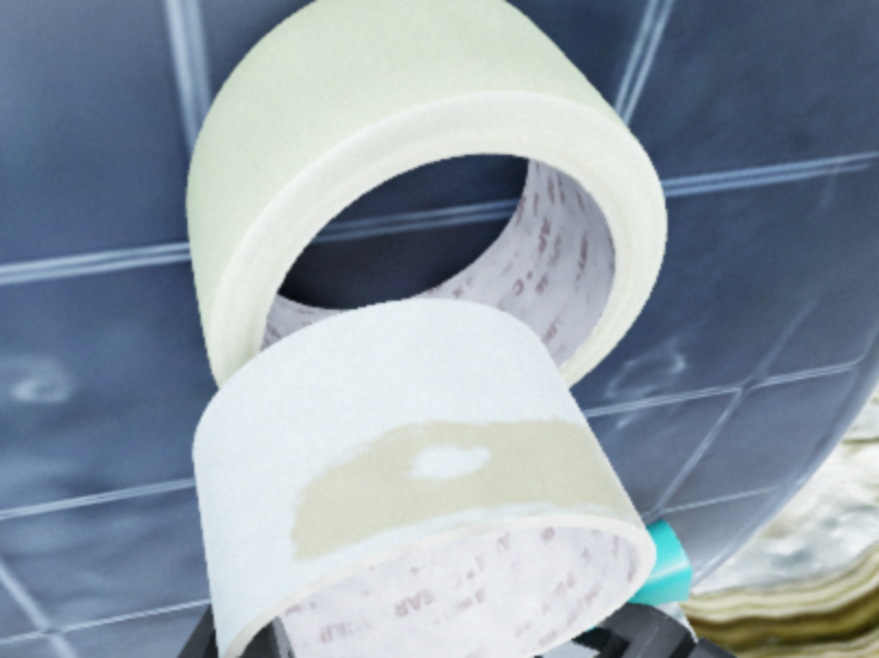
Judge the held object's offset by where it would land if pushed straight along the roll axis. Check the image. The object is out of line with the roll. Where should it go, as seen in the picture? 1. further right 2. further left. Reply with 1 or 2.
1
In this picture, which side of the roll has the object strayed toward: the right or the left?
It has strayed toward the left.
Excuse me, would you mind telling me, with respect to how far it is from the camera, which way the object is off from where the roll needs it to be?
Too far from the camera
